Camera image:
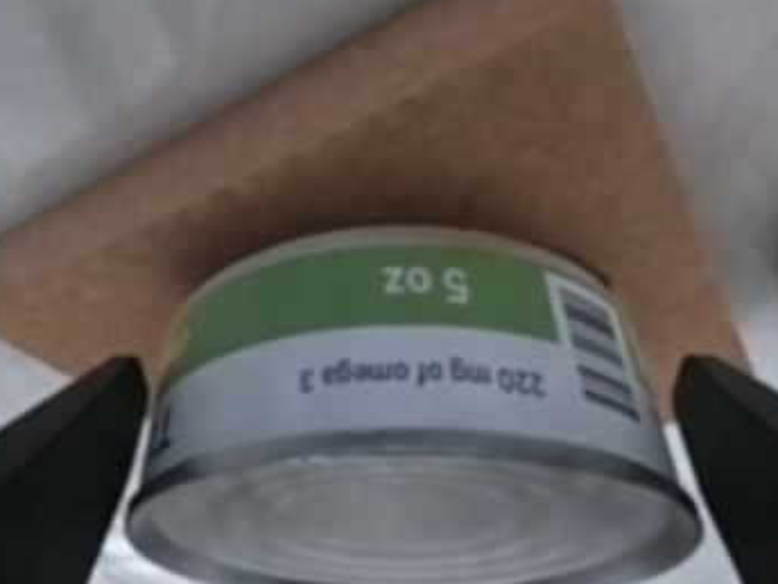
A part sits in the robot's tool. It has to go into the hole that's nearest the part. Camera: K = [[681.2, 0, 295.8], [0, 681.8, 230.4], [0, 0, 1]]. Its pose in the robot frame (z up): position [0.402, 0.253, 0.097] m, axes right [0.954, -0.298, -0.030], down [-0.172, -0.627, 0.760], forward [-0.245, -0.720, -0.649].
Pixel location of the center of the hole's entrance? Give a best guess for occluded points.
(416, 357)
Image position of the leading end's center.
(389, 356)
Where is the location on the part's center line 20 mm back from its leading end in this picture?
(395, 461)
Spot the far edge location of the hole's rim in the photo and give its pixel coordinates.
(420, 440)
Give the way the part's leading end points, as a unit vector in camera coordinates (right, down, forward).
[0.04, -0.78, 0.63]
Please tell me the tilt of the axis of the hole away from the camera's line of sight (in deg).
60°
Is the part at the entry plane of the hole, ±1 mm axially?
no
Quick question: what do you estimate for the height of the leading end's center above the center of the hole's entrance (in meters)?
0.0082 m
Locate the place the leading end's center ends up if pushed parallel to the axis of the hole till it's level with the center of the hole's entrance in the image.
(387, 319)
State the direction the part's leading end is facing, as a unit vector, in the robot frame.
[0.02, 0.02, -1.00]
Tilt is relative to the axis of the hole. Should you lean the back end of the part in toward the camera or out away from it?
toward
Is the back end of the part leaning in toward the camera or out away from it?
away
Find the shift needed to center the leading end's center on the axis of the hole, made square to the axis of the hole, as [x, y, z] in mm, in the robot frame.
[3.0, -16.0, 0.0]
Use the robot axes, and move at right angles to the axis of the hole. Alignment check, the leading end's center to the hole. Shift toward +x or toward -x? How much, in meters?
+x, 0.0030 m
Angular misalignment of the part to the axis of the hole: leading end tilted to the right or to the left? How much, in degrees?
right, 1°
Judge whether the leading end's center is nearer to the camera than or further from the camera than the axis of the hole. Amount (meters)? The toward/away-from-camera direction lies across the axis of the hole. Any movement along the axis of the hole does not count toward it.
nearer, 0.0154 m
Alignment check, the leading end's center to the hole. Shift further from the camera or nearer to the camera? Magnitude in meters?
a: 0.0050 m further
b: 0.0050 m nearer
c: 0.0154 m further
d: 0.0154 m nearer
c
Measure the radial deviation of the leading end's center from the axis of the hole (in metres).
0.0163 m
